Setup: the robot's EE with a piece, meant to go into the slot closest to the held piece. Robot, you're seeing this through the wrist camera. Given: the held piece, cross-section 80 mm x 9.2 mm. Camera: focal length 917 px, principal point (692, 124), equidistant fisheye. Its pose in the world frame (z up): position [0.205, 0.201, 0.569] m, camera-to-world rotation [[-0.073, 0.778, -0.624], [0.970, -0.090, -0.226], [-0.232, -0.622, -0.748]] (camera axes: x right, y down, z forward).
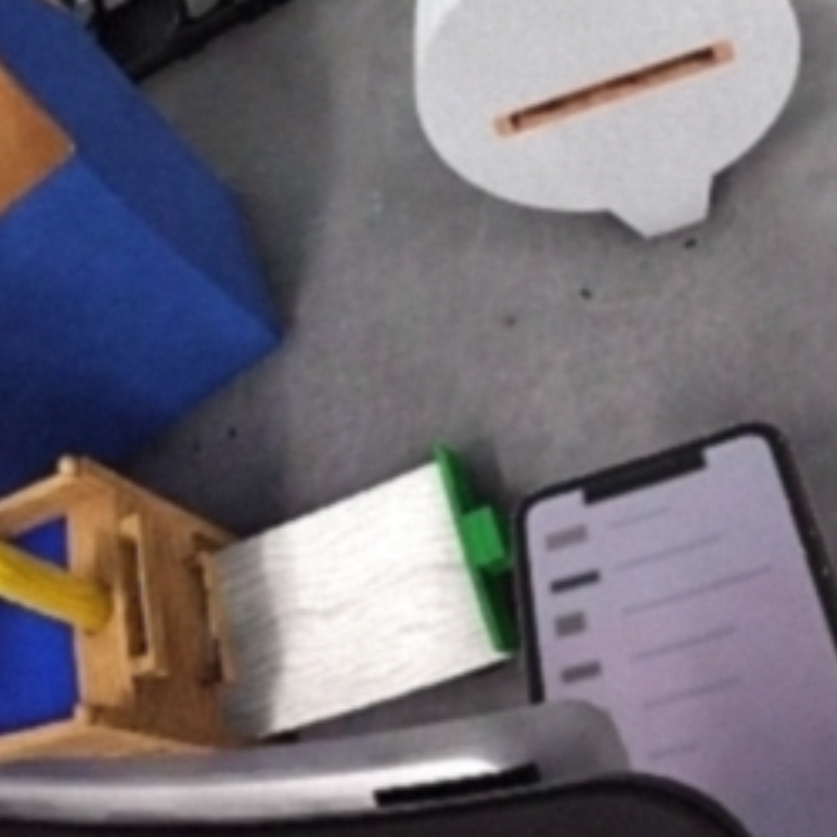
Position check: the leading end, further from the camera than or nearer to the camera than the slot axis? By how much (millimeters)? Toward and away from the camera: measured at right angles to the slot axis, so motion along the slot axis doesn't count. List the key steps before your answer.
Leading end at (643, 462), slot at (612, 89)
Gap along the axis ≈ 144.9 mm
Pushed straight in, it lands at (571, 95)
Its miss has a component of 2.5 px nearer to the camera
Scale that way ≈ 1.91 px/mm
Offset = 2.5 / 1.91 = 1.3 mm
=> 1.3 mm nearer
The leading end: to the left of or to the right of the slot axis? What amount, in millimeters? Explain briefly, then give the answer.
Leading end at (643, 462), slot at (612, 89)
Gap along the axis ≈ 144.9 mm
Pushed straight in, it lands at (571, 95)
Its miss has a component of 41.0 px to the left
Scale that way ≈ 2.69 px/mm
Offset = 41.0 / 2.69 = 15.2 mm
=> 15.2 mm left
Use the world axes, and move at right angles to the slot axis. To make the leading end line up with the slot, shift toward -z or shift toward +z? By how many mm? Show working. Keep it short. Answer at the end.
Move to the right ≈ 15.2 mm, along [-0.29, 0.94, -0.18]
Move further from the camera ≈ 1.3 mm, along [0.05, -0.17, -0.98]
z: 15.2 × -0.18 + 1.3 × -0.98 = -4.0 mm
=> 4.0 mm -z
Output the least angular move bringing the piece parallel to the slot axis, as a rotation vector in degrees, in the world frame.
[-4, 13, -2]
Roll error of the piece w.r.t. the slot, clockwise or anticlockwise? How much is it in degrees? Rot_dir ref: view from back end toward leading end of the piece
0°
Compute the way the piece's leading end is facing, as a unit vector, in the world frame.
[-0.91, -0.33, -0.24]
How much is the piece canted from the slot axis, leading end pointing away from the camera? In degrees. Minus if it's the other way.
14
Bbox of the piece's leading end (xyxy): [523, 413, 765, 504]
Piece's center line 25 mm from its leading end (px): (659, 536)
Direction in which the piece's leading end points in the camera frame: [-0.19, -0.53, 0.82]
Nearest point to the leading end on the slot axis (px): (698, 452)
